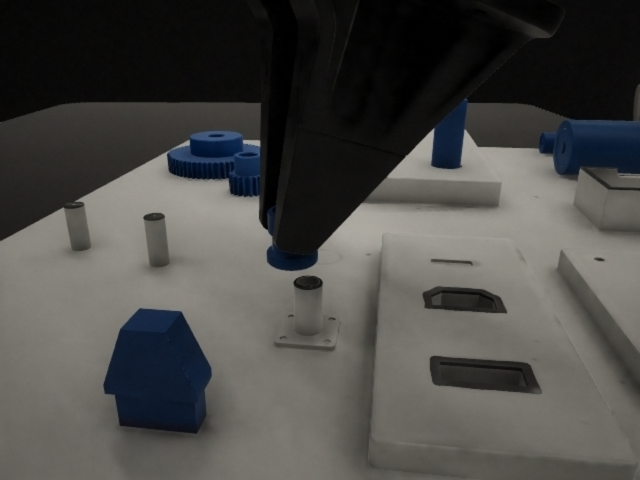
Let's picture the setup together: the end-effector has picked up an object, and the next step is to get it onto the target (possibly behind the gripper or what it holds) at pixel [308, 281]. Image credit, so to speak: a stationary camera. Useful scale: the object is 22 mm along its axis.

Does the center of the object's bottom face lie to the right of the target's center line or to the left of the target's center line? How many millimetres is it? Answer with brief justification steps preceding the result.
Bottom at (292, 260), target at (308, 281)
Gap along the axis ≈ 5.6 mm
Pushed straight on, it lands at (292, 278)
Its miss has a component of 15.3 px to the left
Scale that way ≈ 3.5 px/mm
Offset = 15.3 / 3.5 = 4.4 mm
Answer: 4.4 mm left

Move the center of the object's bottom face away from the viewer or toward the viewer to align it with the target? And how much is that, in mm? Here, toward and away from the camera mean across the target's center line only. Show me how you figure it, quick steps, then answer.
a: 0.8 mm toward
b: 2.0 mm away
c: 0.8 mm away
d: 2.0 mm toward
Bottom at (292, 260), target at (308, 281)
Gap along the axis ≈ 5.6 mm
Pushed straight on, it lands at (292, 278)
Its miss has a component of 3.1 px away from the viewer
Scale that way ≈ 1.54 px/mm
Offset = 3.1 / 1.54 = 2.0 mm
Answer: d
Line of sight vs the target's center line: 64°
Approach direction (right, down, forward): [0.00, 0.93, 0.37]
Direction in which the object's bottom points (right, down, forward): [-0.01, 0.93, 0.37]
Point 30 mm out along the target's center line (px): (307, 178)
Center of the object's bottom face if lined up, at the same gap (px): (307, 263)
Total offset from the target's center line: 4.8 mm
